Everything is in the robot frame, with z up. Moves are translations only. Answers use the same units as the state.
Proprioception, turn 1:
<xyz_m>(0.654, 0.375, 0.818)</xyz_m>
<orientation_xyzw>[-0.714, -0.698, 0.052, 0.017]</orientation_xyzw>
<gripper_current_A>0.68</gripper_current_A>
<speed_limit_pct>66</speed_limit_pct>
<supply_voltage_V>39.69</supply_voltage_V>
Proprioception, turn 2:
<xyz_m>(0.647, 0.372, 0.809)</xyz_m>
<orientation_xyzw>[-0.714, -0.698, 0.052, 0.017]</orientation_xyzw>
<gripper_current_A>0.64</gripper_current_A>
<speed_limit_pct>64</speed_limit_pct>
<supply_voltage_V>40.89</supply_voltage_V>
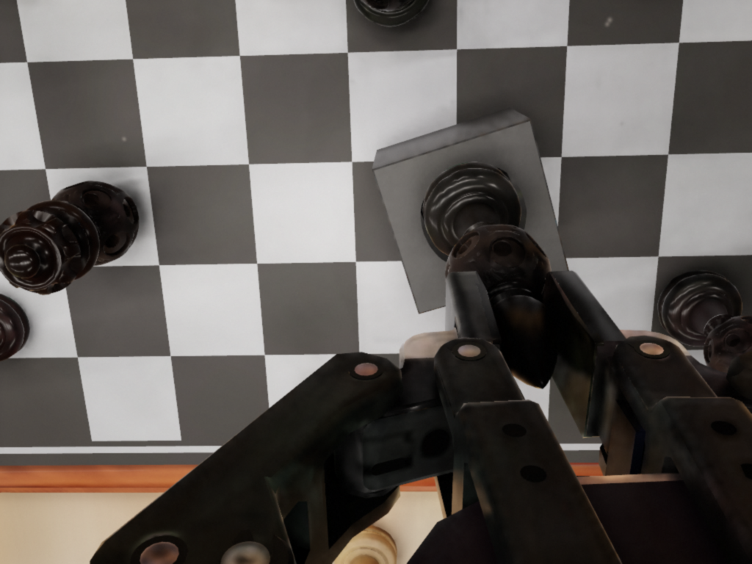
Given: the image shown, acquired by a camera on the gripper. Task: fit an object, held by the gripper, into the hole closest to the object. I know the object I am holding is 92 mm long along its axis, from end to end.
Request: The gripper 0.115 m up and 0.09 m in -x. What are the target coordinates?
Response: (0.557, 0.372, 0.924)

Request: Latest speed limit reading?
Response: 64%
